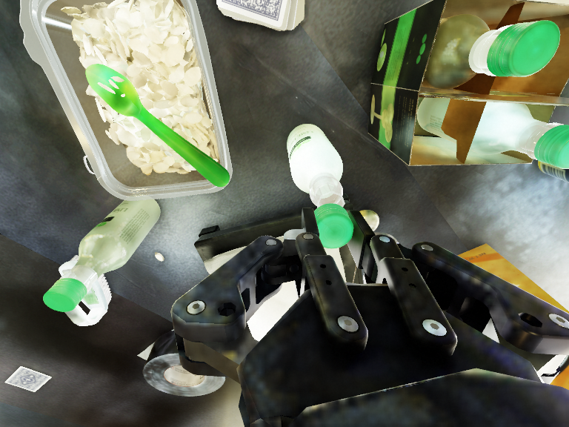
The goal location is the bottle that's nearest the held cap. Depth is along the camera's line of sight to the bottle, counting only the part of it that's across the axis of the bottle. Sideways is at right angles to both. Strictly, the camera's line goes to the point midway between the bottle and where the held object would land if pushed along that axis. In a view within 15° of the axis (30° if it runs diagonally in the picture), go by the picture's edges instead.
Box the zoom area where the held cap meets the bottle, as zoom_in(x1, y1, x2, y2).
zoom_in(280, 180, 380, 280)
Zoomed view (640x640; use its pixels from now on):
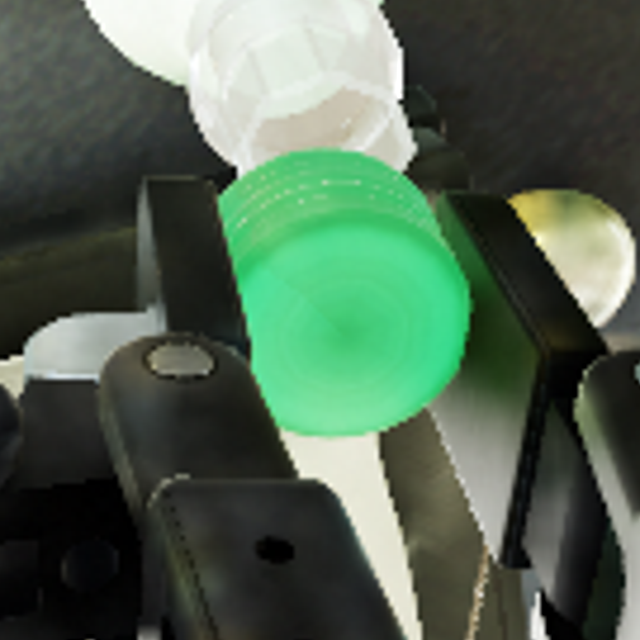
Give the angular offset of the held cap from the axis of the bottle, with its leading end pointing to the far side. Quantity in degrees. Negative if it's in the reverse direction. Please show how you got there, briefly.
If it were straight, the held cap would be seen about 34° from end-on
It's seen about 27° from end-on
Its tail end leans 34 - 27 = 7° to the near side, so its leading end points to the far side
Answer: 7
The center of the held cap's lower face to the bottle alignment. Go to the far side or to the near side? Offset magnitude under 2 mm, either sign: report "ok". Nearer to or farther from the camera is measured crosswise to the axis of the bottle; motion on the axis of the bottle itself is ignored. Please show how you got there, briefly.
Leading end at (313, 253), bottle at (324, 152)
Gap along the axis ≈ 11.8 mm
Pushed straight on, it lands at (293, 197)
Its miss has a component of 31.0 px to the far side
Scale that way ≈ 7.72 px/mm
Offset = 31.0 / 7.72 = 4.0 mm
Answer: Near side
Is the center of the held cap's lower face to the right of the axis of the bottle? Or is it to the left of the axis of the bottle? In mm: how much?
Left, 4.9 mm
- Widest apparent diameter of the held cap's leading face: 240 px
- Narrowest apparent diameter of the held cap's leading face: 210 px
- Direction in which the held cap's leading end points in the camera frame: [0.00, -0.41, 0.91]
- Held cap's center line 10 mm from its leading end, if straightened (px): (331, 305)
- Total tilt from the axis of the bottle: 7°
